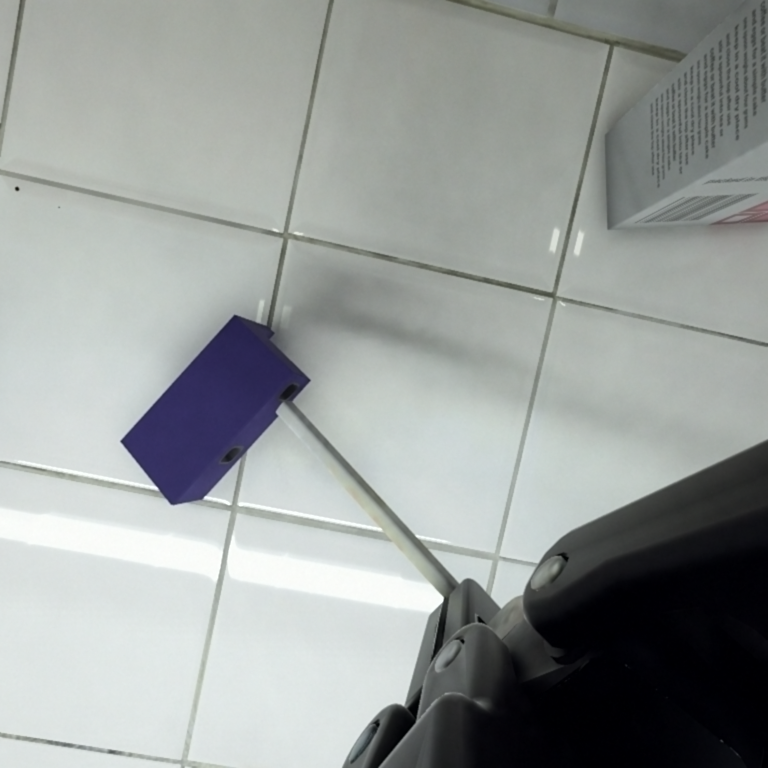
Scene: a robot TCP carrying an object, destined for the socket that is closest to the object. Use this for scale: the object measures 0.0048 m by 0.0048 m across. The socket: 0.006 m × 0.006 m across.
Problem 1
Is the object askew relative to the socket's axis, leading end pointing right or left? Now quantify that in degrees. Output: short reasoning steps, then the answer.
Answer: Leading end at (284, 407)
50 mm back along its center line: (403, 537)
If it were straight, that would be at (407, 533)
The difference has a component of 5.3 px left
At about 3.96 px/mm, that's 5.3 / 3.96 = 1.3 mm
Its tail end leans asin(1.3 / 50) = 1° that way, so its leading end points right
=> Right, 1°
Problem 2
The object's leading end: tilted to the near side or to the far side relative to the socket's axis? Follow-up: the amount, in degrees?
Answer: Far side, 7°
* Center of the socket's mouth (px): (288, 392)
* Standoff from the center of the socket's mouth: 2.7 mm
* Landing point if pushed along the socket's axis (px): (278, 401)
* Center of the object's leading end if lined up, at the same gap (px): (294, 398)
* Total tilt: 7°
